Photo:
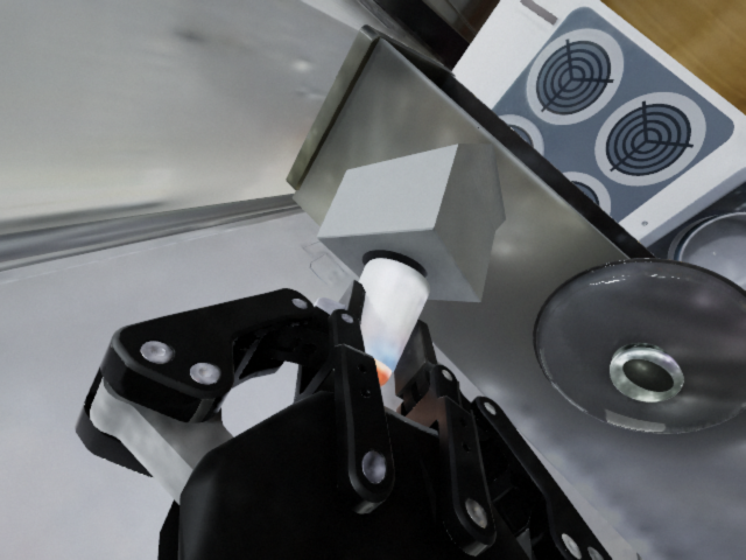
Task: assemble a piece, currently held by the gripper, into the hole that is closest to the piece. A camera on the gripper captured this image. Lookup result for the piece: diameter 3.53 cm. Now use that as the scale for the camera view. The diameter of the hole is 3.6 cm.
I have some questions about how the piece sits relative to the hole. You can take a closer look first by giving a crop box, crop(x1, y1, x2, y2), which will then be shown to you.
crop(300, 160, 500, 360)
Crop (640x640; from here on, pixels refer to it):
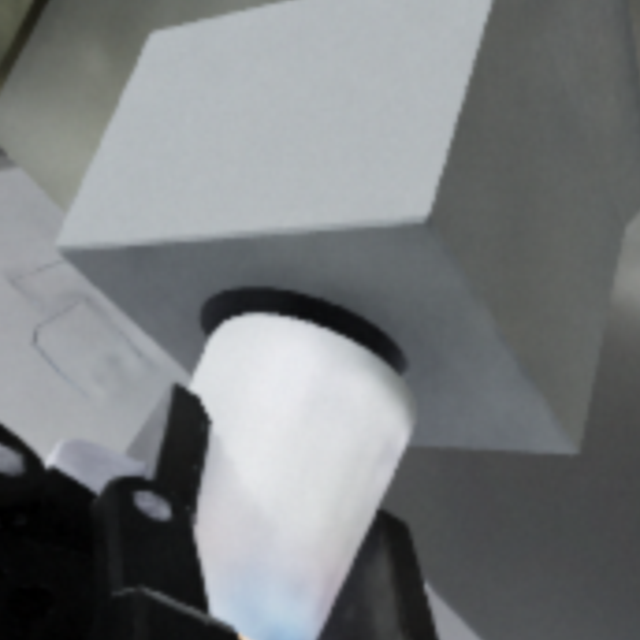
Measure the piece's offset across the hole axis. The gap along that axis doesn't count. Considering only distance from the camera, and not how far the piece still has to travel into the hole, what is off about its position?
It is too close to the camera
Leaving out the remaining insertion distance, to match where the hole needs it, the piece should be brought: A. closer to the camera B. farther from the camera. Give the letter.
B
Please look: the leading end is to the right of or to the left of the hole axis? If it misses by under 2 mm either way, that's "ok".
right
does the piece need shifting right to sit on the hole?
no
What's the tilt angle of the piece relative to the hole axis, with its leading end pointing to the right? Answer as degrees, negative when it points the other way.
5
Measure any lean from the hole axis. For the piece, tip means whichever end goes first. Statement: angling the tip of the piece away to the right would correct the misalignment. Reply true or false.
false
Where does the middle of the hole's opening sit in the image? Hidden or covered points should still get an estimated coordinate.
(302, 348)
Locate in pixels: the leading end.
(314, 376)
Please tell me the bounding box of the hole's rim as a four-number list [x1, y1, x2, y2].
[200, 287, 409, 400]
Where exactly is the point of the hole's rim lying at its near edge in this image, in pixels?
(317, 297)
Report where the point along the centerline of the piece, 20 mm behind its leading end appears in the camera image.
(266, 484)
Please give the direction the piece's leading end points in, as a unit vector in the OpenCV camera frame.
[0.39, -0.83, 0.40]
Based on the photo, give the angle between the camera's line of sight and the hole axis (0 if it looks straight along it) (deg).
64 degrees
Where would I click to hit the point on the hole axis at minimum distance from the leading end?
(292, 378)
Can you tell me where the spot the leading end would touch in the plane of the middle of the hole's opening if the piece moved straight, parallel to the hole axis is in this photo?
(324, 345)
